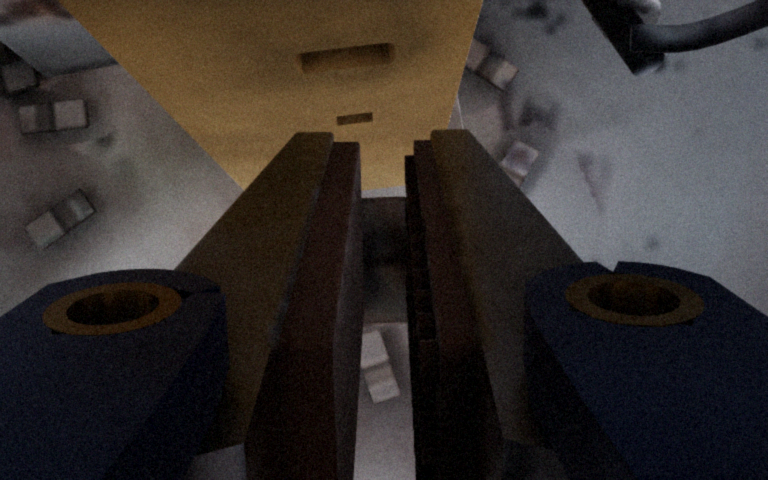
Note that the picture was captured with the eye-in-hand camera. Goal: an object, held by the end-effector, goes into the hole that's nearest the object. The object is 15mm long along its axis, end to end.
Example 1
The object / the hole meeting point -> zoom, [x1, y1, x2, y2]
[110, 0, 550, 440]
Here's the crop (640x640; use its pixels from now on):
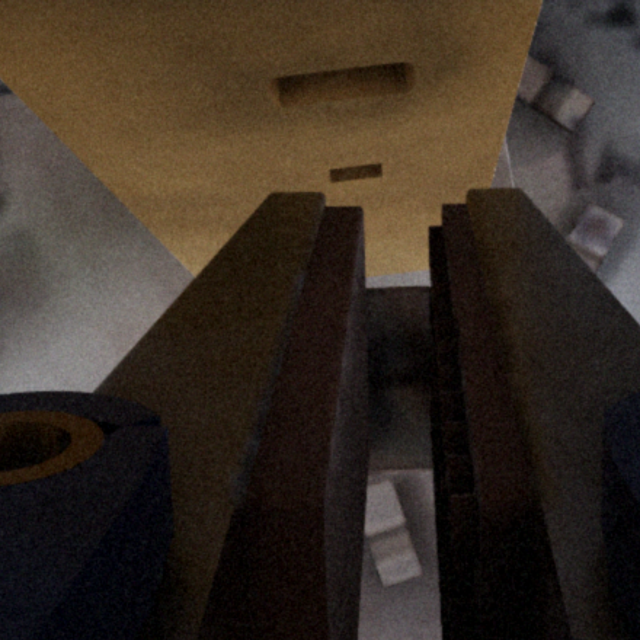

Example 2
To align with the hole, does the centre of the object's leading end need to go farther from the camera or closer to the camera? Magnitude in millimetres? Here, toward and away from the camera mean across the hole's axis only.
2.9 mm closer

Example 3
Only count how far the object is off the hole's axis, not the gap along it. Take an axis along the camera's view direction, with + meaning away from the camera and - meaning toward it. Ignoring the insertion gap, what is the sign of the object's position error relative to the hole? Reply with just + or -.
+

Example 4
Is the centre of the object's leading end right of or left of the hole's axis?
right

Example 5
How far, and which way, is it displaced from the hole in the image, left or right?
2.3 mm right

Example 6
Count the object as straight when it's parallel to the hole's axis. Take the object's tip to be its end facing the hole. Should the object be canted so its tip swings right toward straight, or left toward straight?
Left

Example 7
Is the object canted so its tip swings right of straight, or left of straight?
Right

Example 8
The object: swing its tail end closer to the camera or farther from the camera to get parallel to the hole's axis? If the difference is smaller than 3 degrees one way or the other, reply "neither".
neither

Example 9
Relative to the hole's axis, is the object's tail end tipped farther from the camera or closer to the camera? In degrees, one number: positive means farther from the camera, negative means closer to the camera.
-1
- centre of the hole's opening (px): [341, 85]
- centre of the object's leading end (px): [394, 288]
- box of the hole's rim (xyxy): [262, 60, 416, 108]
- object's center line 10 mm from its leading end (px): [399, 407]
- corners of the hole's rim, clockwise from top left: [262, 78], [416, 60], [415, 91], [272, 108]
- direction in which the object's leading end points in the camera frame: [-0.04, -0.99, 0.13]
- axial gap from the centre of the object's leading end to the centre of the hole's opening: 17.0 mm
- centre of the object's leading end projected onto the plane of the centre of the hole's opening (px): [369, 93]
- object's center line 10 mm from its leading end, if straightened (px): [409, 406]
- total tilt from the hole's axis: 5 degrees
